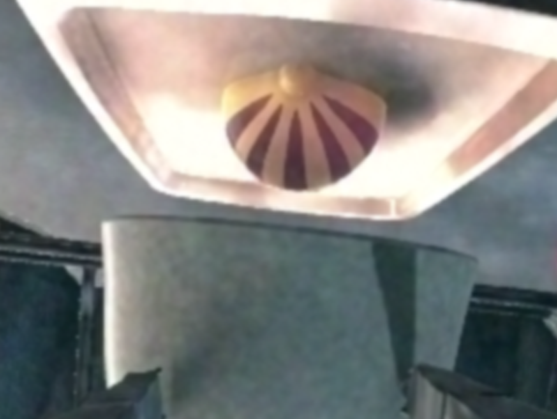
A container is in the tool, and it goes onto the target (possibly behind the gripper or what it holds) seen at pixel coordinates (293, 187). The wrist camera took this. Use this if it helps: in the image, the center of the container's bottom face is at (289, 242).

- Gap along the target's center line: 20.5 mm
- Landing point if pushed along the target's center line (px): (295, 181)

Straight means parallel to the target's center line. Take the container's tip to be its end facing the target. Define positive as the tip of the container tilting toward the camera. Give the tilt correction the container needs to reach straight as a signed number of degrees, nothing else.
-4.2

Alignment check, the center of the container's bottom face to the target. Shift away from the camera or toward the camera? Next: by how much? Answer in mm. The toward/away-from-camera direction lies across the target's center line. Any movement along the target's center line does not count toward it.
Unclear from this view: probably between 4.0 mm toward and 10.0 mm away. A closer look or another angle would help.
